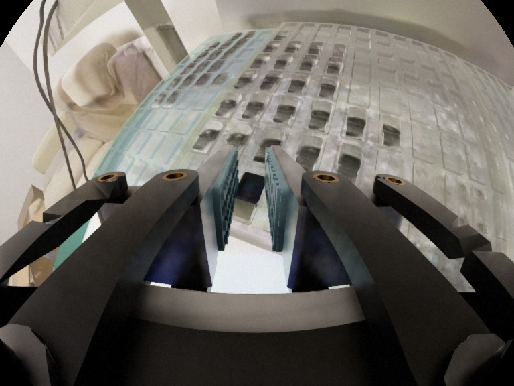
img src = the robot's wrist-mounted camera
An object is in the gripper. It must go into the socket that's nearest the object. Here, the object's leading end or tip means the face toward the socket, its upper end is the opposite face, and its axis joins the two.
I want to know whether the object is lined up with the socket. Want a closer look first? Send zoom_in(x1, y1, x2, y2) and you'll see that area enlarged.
zoom_in(180, 130, 320, 270)
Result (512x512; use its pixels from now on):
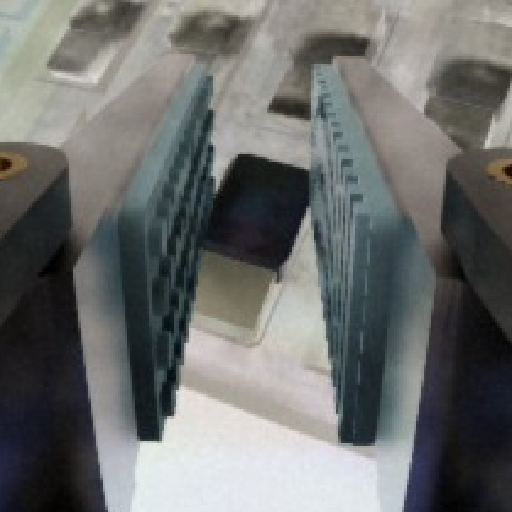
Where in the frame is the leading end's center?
(248, 254)
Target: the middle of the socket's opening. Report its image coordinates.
(243, 237)
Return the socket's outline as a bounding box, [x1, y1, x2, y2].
[151, 139, 333, 350]
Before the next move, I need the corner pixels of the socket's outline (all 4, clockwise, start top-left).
(234, 139), (333, 164), (254, 350), (151, 312)
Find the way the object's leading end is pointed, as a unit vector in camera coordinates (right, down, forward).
[-0.01, 0.52, 0.85]
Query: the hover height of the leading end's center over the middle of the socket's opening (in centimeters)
0.49
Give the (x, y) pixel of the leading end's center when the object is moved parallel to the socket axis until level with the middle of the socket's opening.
(256, 266)
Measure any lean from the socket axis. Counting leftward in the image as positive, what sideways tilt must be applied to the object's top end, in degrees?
14.4°
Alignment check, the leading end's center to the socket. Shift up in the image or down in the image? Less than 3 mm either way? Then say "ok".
Up
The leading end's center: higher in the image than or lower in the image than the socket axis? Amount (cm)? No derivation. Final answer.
0.55 cm lower
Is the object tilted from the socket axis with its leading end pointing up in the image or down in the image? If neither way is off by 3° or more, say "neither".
Down
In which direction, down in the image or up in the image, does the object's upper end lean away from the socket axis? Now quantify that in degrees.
5.8° up
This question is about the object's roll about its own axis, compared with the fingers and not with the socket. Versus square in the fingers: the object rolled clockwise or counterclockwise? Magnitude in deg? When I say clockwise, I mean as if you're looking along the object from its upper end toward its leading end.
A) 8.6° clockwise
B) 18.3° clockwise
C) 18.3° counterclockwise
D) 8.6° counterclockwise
B
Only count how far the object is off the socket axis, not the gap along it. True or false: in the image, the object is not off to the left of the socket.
True
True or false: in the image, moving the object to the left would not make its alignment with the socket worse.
True
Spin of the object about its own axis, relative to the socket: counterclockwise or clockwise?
Counterclockwise
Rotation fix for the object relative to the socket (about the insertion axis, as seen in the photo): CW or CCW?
CW
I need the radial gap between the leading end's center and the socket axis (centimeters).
0.60
